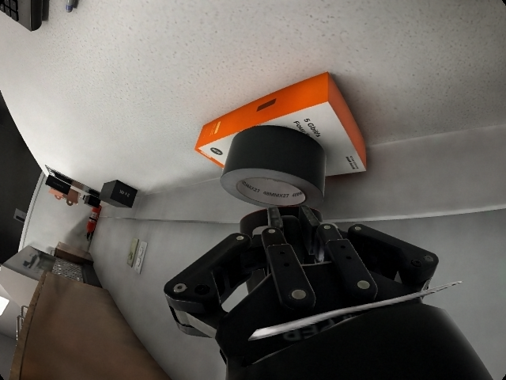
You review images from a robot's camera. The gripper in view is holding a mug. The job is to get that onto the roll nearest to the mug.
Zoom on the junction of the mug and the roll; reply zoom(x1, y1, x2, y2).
zoom(170, 110, 390, 330)
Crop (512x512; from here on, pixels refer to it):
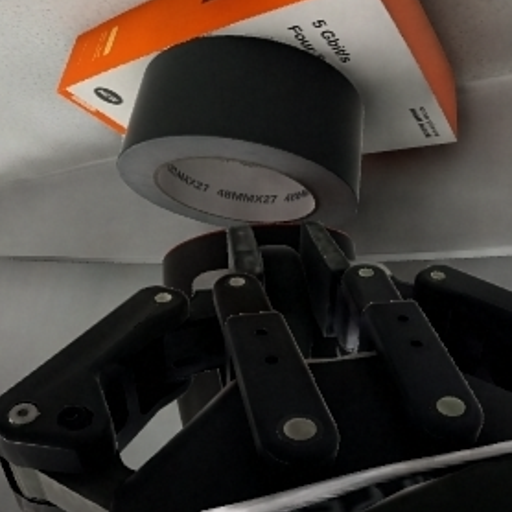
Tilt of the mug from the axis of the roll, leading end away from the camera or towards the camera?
Away
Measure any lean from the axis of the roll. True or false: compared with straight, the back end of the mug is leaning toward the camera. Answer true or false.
true
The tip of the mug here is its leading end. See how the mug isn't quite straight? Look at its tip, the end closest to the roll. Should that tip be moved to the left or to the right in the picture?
Right
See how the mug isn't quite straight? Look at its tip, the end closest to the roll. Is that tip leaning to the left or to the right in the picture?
Left
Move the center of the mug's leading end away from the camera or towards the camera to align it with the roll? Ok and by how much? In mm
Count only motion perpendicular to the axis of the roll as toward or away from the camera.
Unclear from this view: probably between 2.0 mm towards and 9.0 mm away. I'd look again from closer, or from another side.
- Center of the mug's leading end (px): (258, 258)
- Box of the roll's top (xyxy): [117, 135, 358, 234]
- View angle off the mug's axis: 72°
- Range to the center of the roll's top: 24.1 cm
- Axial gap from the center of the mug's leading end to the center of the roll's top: 29.1 mm
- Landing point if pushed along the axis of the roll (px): (268, 199)
